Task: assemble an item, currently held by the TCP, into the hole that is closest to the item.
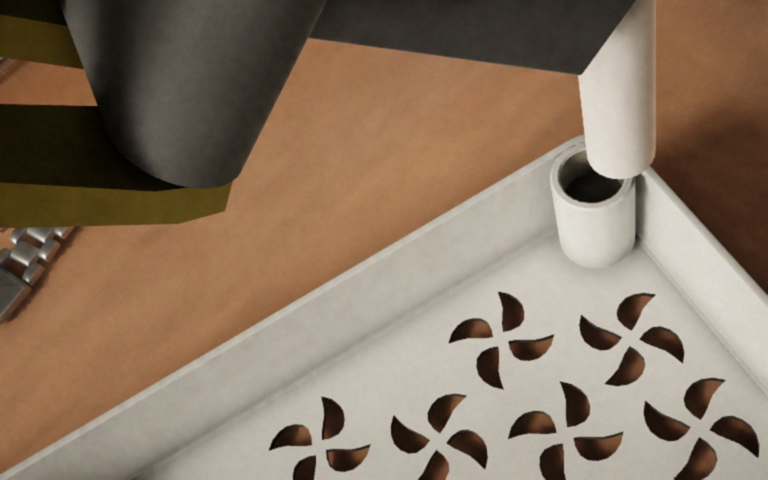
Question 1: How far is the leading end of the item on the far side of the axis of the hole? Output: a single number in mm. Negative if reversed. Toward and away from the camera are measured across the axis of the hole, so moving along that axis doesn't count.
-1
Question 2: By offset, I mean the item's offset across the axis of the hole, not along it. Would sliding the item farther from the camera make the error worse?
No
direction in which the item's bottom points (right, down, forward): [0.25, 0.49, 0.83]
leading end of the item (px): (620, 152)
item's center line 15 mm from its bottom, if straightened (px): (619, 102)
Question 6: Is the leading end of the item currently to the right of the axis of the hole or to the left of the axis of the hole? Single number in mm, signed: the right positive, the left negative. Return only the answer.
+5
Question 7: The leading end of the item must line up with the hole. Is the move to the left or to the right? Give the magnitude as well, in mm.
5 mm left
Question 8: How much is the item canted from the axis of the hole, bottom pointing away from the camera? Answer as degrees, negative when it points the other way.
-1
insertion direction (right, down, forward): [0.24, 0.48, 0.84]
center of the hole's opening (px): (592, 174)
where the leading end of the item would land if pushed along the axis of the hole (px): (621, 178)
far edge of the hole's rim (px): (590, 148)
